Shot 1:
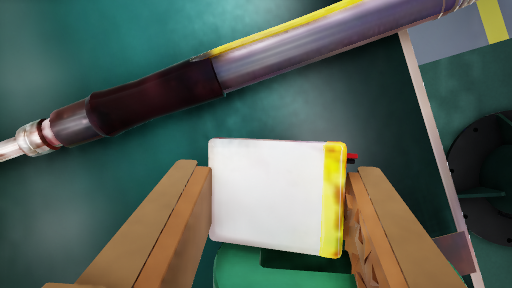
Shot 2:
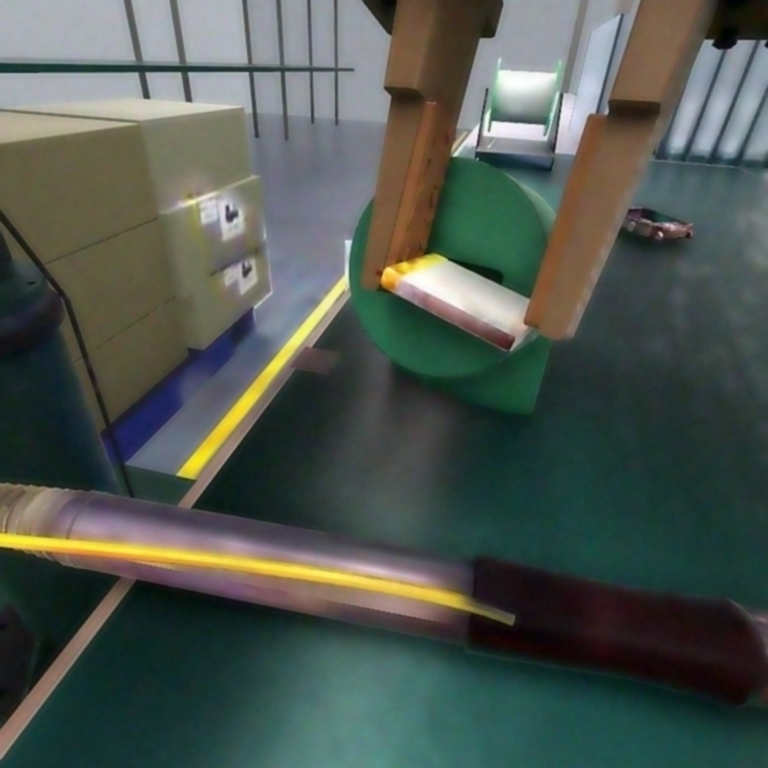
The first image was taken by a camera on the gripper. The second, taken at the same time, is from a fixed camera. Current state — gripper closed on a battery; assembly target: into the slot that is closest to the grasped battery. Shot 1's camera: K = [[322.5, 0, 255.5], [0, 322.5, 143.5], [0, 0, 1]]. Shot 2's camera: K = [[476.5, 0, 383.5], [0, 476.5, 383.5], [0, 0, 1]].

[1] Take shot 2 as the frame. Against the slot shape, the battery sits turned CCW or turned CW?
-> CW
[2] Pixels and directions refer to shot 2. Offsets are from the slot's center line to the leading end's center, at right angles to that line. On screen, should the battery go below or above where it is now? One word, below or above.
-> above
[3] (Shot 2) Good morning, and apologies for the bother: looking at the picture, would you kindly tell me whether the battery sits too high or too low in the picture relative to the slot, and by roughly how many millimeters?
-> Too low, by 3.4 mm
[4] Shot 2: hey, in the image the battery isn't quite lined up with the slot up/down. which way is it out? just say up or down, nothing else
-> down
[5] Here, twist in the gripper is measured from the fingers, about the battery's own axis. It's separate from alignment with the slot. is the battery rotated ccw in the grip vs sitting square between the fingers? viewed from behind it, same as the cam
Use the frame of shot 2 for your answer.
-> no
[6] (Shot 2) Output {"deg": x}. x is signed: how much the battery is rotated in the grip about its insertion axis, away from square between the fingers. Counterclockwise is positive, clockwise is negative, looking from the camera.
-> {"deg": -12}
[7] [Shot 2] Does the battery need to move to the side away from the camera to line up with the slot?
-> Yes
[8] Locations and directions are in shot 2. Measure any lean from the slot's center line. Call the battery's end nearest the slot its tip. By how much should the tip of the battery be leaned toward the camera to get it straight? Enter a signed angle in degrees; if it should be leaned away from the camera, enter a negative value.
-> -3°
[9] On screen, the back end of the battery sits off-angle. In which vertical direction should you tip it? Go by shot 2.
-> Up
